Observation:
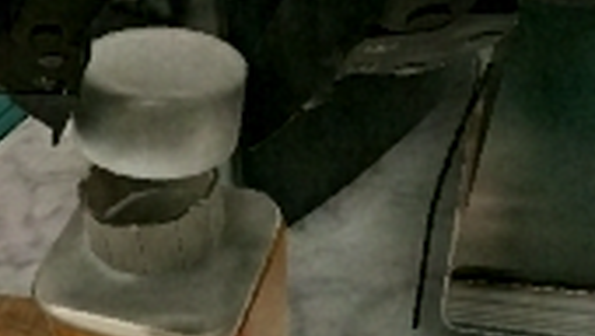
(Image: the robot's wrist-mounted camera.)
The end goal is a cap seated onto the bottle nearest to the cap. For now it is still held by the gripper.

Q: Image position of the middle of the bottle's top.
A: (145, 180)

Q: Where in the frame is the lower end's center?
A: (152, 135)

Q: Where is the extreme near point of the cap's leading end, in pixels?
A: (163, 182)

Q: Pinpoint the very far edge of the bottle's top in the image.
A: (138, 140)

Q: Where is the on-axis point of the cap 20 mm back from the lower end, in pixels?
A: (160, 63)

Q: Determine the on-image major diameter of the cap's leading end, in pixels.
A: 165 px

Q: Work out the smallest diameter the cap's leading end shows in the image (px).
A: 86 px

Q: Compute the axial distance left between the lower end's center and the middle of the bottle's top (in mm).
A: 8.6 mm

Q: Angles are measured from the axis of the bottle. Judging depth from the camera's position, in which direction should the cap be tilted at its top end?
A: Toward the camera's position

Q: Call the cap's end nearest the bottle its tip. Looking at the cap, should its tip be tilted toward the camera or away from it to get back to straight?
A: away

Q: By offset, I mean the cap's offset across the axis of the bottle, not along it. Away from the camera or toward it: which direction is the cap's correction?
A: Toward the camera.

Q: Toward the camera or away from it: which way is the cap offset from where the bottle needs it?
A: Away

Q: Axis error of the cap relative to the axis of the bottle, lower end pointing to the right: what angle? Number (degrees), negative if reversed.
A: -14

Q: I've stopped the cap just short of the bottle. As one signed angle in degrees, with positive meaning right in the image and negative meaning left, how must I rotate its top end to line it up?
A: -14°

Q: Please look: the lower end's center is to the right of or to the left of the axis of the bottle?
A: Right

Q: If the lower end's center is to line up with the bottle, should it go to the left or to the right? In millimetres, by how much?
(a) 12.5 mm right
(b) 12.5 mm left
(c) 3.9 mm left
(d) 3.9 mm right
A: c
